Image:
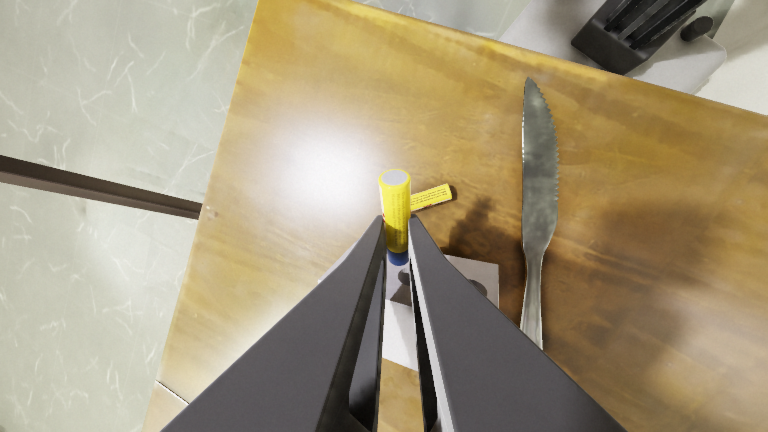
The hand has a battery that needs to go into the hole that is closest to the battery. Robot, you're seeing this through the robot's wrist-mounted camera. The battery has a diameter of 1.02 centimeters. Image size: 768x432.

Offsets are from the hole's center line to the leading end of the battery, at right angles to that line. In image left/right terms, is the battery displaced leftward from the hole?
Yes
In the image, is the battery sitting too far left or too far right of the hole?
Left
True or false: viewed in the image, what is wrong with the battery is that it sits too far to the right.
False
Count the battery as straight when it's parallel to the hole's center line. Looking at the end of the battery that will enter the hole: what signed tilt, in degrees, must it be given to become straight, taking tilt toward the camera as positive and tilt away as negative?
19°
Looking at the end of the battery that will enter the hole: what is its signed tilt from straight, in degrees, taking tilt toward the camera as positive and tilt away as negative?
-19°
